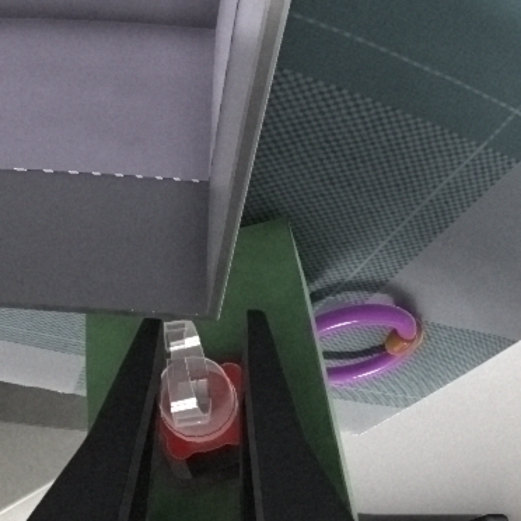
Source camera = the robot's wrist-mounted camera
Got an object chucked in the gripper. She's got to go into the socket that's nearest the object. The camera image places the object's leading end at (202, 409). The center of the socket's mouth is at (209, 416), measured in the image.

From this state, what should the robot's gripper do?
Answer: Swing the object's rear end 9° left and 2° up in the image, pivoting on its leading end. Then push it straight in.
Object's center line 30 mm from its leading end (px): (178, 356)
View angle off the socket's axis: 26°
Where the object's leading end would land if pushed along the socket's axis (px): (207, 416)
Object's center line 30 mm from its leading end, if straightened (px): (154, 351)
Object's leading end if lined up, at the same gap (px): (204, 410)
